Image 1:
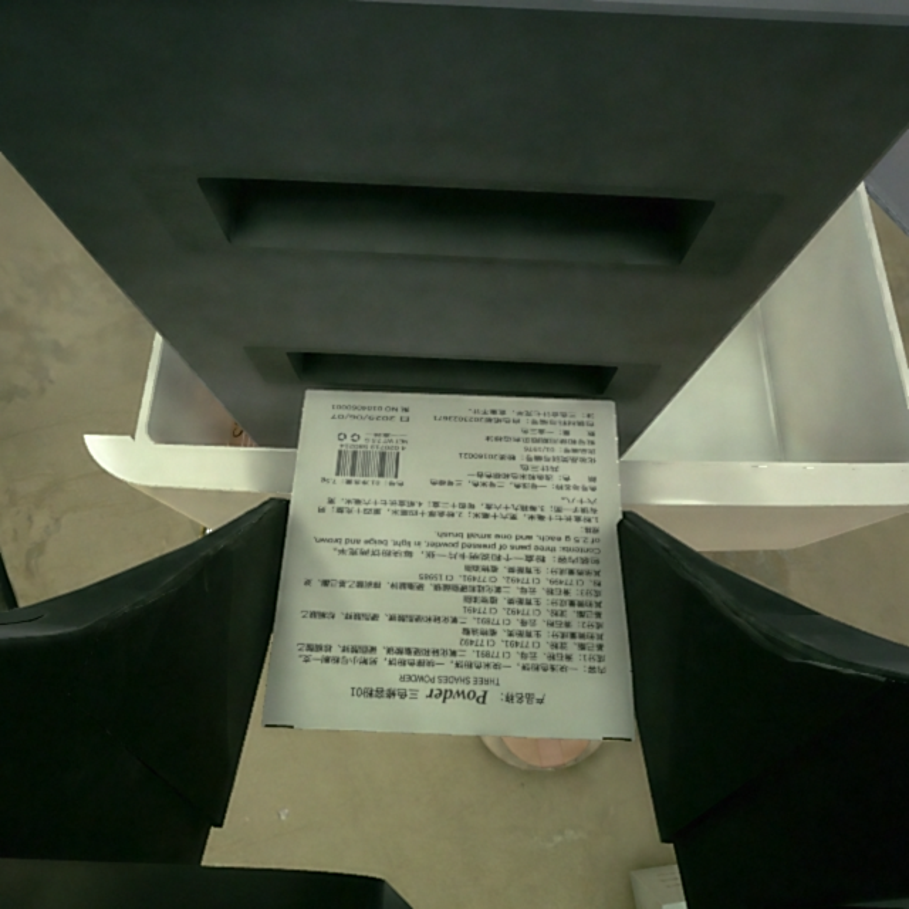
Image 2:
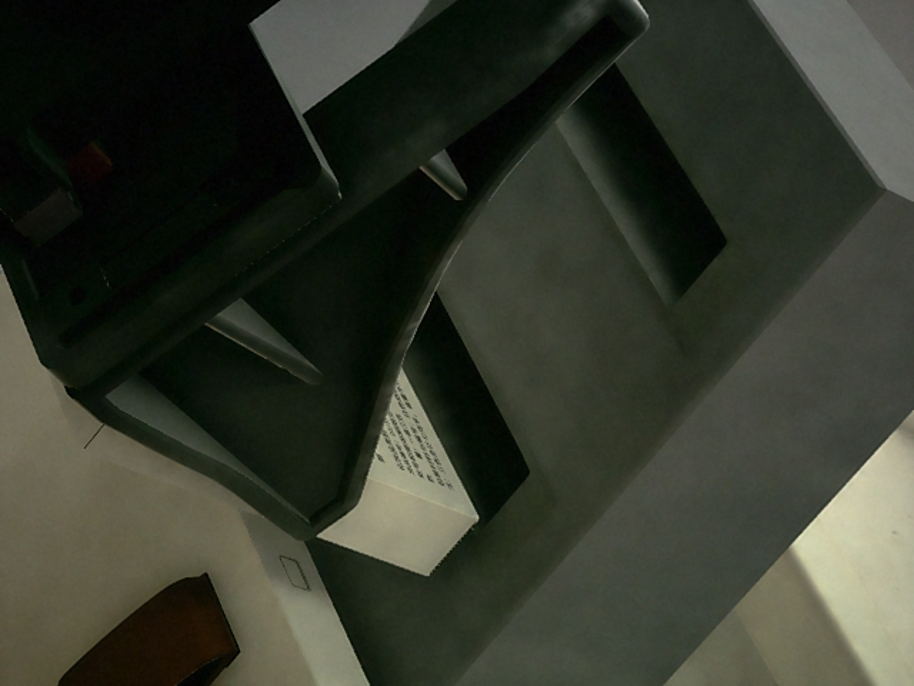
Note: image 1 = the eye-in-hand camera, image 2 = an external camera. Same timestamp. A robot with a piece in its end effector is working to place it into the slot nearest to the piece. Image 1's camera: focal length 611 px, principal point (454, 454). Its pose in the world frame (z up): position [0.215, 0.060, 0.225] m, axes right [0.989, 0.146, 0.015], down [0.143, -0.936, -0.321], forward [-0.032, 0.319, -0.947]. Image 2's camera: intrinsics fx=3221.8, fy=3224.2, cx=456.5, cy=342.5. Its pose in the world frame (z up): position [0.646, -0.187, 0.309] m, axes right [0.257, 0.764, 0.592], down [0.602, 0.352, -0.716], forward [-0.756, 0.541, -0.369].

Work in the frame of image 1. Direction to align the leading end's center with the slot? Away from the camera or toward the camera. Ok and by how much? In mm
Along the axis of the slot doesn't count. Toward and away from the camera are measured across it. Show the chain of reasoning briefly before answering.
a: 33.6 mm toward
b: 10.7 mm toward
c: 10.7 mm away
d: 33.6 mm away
Image 1: leading end at (459, 407), slot at (451, 374)
Image 2: leading end at (381, 403), slot at (429, 359)
Let g be the gap along the axis, d the offset away from image 1's camera, and s the offset to the right in image 1
s ≈ 2.4 mm
In image 1 it looks 8.4 mm out along the axis: 0.9 g + 0.44 d = 8.4
In image 2 it looks 10.6 mm across the axis (down is positive): 0.88 d + 0.48 s = 10.6
Solving: g = 4.1 mm, d = 10.7 mm
=> b
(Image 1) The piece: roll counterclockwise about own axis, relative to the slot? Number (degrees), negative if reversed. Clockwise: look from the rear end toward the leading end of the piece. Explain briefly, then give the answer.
Across its leading end, its midline runs from (311, 401) to (608, 412)
Matched to the slot, that would run from (311, 401) to (608, 412)
So it's rolled about 0°
=> 0
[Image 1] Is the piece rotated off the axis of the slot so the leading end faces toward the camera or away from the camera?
Away
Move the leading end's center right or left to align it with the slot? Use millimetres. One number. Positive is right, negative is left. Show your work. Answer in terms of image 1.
Leading end at (459, 407), slot at (451, 374)
Gap along the axis ≈ 4.1 mm
Pushed straight in, it lands at (460, 392)
Its miss has a component of 9.4 px right
Scale that way ≈ 3.94 px/mm
Offset = 9.4 / 3.94 = 2.4 mm
=> -2.4
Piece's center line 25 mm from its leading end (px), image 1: (456, 499)
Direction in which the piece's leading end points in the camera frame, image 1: [0.04, -0.94, 0.35]
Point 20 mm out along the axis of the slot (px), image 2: (345, 327)
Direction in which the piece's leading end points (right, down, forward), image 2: [0.71, 0.30, 0.63]
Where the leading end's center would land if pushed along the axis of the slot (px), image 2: (398, 410)
